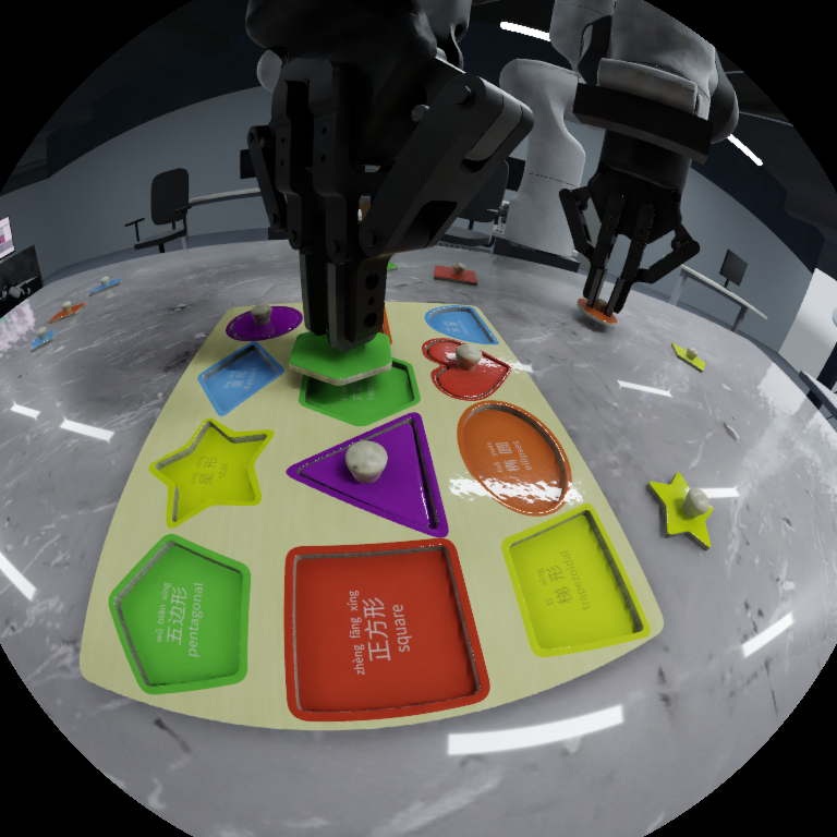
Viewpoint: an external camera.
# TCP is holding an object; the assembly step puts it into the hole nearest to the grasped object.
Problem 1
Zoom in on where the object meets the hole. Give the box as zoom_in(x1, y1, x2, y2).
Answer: zoom_in(230, 250, 480, 500)
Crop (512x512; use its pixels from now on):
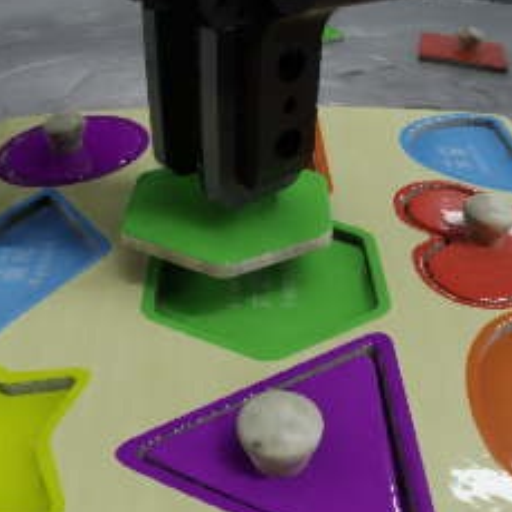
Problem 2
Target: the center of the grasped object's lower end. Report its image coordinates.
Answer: [229, 212]
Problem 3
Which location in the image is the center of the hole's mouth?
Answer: [264, 269]
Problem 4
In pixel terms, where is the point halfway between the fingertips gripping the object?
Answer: [226, 143]
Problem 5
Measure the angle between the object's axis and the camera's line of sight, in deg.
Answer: 59.5
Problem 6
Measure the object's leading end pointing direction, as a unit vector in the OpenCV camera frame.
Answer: [-0.12, 0.75, 0.66]
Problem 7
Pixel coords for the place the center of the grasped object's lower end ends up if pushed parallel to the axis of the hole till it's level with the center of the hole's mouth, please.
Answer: [230, 245]
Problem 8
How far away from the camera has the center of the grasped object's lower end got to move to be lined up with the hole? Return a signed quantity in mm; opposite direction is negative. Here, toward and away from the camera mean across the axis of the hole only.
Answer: -9.8
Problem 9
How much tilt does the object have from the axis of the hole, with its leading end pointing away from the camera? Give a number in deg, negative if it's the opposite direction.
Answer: -0.4
